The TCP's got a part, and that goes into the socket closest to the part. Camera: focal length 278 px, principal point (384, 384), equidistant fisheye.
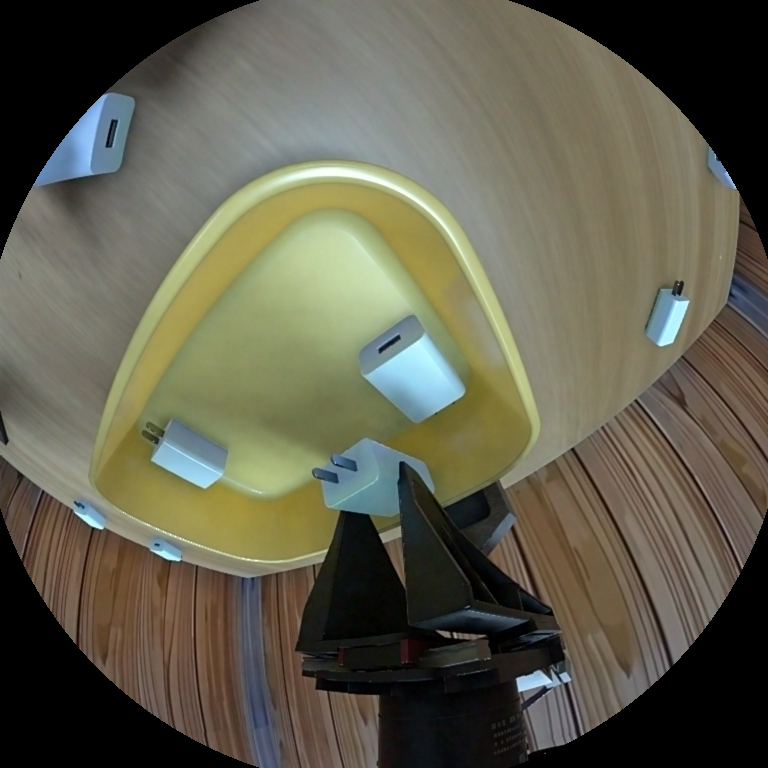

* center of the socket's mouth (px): (458, 509)
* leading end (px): (405, 489)
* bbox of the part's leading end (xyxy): [378, 458, 437, 519]
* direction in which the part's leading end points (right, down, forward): [0.62, 0.42, 0.66]
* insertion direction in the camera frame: [0.57, 0.55, 0.61]
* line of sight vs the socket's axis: 24°
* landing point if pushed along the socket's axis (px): (438, 505)

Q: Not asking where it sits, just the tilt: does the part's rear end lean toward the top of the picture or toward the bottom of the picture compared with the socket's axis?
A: down

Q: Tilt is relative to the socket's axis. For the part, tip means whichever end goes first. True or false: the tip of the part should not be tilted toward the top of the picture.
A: True

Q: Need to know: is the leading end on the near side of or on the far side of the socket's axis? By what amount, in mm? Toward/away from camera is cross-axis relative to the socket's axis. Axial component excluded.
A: 15.4 mm to the far side

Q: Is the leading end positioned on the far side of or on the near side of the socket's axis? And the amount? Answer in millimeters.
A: 15.4 mm to the far side

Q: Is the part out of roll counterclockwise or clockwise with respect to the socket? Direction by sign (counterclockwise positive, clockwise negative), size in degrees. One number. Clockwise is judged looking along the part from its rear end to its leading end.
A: +2
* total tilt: 8°
